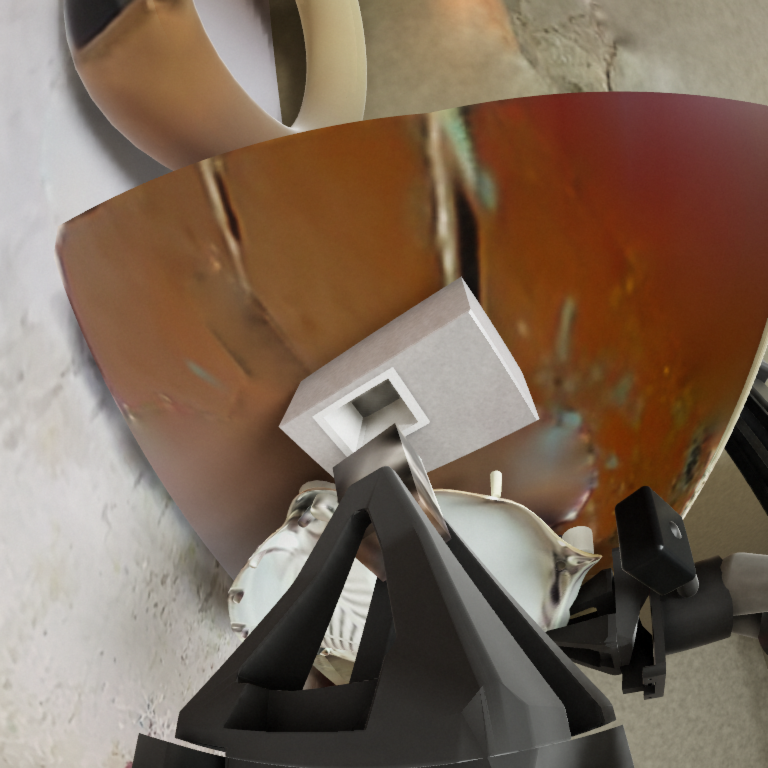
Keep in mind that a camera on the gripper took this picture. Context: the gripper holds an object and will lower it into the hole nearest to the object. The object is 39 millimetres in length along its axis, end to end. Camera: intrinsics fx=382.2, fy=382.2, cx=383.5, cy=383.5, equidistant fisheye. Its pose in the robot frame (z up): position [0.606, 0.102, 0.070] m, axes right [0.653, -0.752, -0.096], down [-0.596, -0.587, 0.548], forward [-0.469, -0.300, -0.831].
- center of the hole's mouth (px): (370, 420)
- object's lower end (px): (377, 463)
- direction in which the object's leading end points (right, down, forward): [-0.11, -0.39, 0.91]
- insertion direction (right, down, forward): [0.10, -0.55, 0.83]
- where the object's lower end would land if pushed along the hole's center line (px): (382, 432)

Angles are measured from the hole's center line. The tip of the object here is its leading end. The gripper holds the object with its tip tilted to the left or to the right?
The tip is tilted to the left.

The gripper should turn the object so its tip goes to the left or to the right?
So the tip goes to the right.

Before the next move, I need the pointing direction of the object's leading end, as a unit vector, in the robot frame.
[-0.27, 0.04, -0.96]

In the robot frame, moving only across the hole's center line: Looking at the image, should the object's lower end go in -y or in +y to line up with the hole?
+y

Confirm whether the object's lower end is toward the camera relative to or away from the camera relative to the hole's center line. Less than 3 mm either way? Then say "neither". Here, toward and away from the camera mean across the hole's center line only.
away

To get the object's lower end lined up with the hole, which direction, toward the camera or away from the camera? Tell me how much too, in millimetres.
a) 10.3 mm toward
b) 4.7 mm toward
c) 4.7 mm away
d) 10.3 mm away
b

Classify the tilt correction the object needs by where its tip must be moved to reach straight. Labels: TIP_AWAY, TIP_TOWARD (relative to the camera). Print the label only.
TIP_TOWARD

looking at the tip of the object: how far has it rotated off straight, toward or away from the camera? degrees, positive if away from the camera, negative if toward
+12°

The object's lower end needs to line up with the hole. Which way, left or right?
left

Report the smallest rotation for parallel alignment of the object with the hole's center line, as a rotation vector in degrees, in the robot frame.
[-2, -15, 0]
